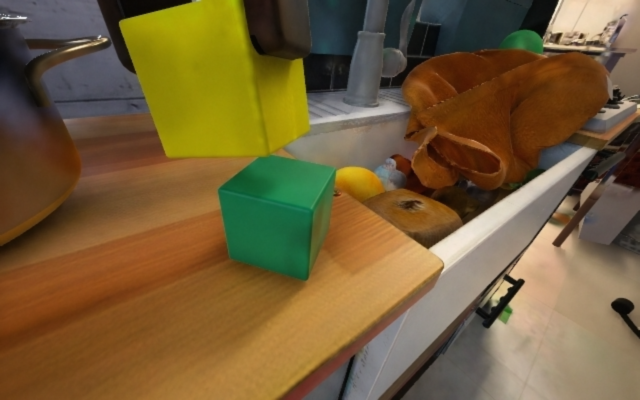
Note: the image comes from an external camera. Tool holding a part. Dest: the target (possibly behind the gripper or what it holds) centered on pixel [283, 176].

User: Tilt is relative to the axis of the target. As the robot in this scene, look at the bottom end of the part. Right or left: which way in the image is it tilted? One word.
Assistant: right
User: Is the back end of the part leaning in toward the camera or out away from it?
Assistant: away
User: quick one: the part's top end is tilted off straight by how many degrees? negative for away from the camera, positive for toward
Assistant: -10°
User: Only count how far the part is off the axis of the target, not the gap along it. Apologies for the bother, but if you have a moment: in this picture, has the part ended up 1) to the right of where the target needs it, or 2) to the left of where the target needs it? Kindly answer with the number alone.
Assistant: 2
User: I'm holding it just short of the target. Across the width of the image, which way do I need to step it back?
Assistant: To the right.
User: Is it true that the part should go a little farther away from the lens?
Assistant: Yes
